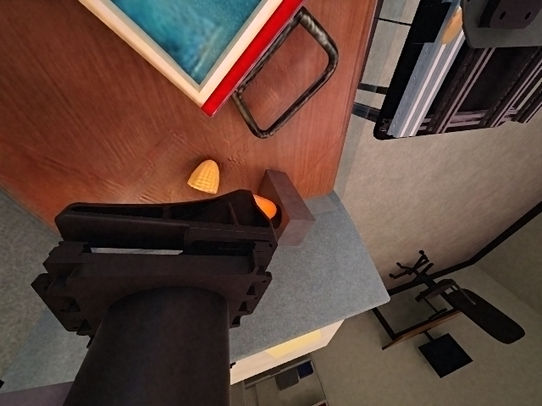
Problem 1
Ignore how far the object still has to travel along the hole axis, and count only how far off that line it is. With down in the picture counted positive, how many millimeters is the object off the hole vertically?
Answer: -7.6 mm
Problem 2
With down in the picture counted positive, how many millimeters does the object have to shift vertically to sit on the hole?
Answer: 7.6 mm
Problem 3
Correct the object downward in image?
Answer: Yes
